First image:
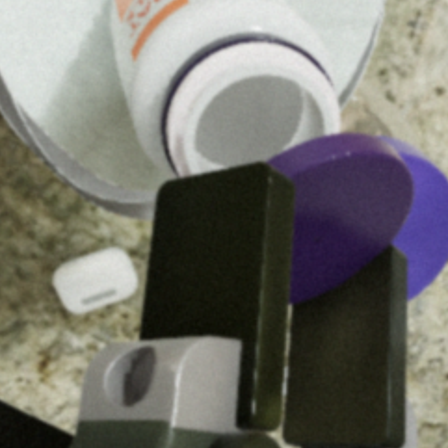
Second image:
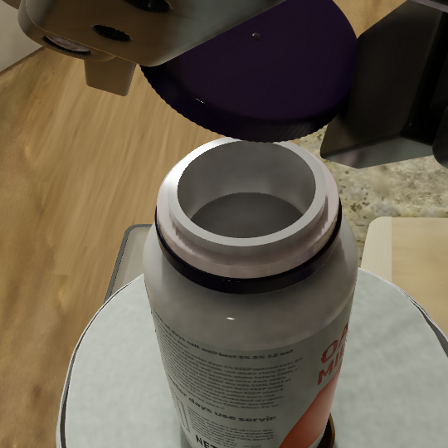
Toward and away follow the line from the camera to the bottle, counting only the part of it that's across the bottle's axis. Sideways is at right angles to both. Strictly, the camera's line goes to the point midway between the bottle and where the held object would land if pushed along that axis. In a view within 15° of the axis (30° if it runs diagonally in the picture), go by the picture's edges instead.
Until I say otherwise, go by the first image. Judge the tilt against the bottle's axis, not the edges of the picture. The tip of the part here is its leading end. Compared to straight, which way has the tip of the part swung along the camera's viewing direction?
Toward the camera
